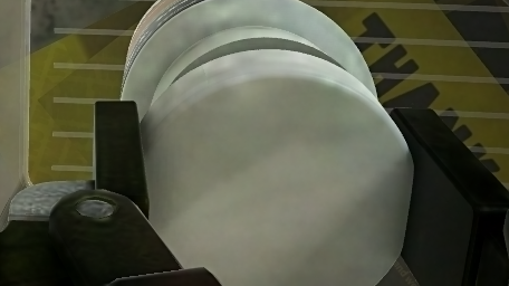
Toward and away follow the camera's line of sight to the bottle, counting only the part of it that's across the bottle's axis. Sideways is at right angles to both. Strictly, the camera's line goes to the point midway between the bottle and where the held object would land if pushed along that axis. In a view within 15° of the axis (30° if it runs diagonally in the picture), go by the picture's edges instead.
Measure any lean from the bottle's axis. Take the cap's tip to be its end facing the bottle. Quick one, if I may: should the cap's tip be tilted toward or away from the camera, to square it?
Away
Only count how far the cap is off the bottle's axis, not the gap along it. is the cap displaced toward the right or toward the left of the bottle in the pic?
toward the left
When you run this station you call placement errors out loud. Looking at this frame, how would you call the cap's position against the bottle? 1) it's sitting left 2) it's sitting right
1
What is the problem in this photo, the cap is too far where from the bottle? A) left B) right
A
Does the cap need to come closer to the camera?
Yes.
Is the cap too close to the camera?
No.
